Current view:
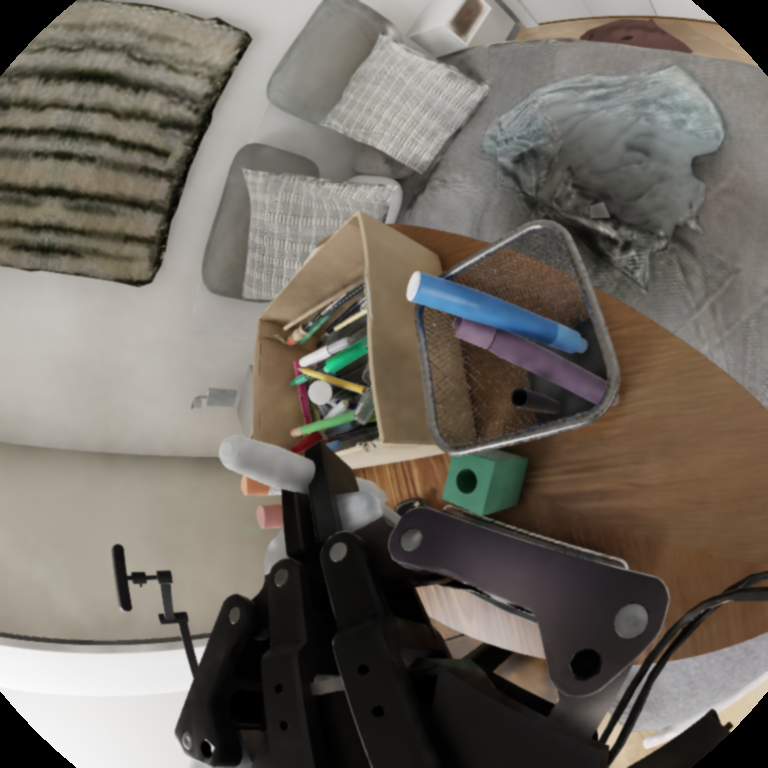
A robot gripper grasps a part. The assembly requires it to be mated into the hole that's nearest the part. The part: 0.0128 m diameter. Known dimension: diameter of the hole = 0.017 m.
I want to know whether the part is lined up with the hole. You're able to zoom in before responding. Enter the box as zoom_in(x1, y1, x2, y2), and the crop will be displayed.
zoom_in(340, 400, 500, 560)
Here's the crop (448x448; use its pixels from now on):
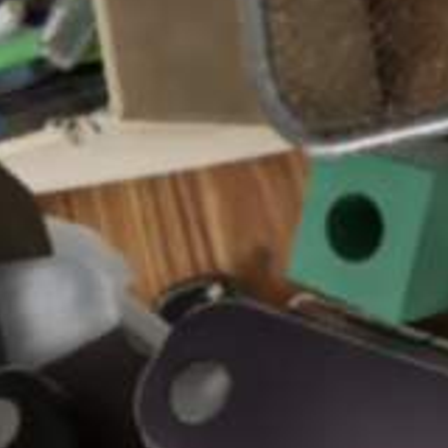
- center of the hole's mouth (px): (353, 227)
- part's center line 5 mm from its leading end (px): (119, 276)
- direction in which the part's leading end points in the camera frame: [0.35, 0.40, 0.85]
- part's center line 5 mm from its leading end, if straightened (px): (108, 280)
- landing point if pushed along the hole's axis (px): (353, 247)
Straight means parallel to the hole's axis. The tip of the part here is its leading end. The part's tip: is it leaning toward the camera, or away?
away
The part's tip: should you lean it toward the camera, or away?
toward
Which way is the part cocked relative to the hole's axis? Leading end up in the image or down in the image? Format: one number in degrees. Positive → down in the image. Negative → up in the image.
8
